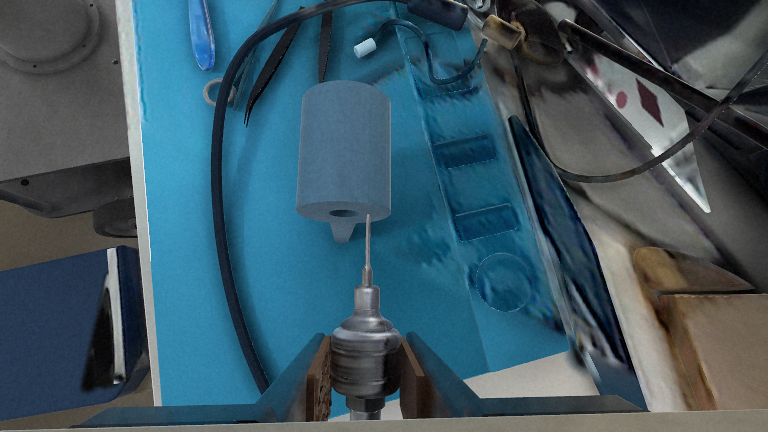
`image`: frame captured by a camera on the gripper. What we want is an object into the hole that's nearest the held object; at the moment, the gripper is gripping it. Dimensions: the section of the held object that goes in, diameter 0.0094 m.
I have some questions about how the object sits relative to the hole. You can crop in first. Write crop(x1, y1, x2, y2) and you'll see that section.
crop(280, 160, 450, 330)
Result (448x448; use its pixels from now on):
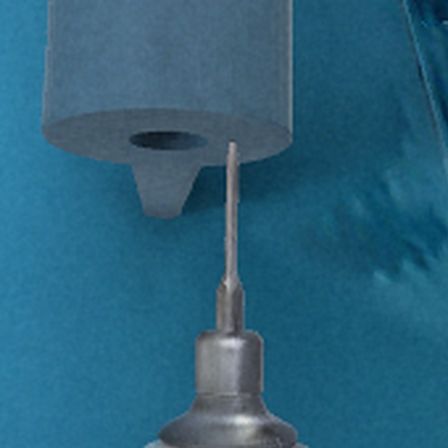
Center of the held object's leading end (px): [233, 140]
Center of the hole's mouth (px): [168, 141]
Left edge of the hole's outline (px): [127, 140]
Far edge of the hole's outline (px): [169, 150]
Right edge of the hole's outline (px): [209, 142]
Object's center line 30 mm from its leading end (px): [228, 358]
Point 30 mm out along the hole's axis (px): [162, 342]
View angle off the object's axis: 84 degrees
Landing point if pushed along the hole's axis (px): [233, 120]
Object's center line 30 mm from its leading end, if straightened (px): [229, 360]

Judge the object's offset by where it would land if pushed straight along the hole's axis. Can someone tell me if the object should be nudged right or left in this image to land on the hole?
It should be nudged left.

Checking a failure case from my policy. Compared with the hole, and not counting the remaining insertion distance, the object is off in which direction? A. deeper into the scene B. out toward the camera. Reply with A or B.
B

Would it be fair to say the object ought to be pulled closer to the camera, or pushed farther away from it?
pushed

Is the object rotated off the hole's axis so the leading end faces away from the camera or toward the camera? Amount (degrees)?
Toward, 8 degrees

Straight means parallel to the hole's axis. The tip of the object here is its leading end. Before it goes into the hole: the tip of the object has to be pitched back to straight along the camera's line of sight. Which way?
Away from the lens

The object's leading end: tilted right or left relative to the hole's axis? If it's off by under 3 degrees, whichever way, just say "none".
none
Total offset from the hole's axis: 16.0 mm
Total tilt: 8 degrees
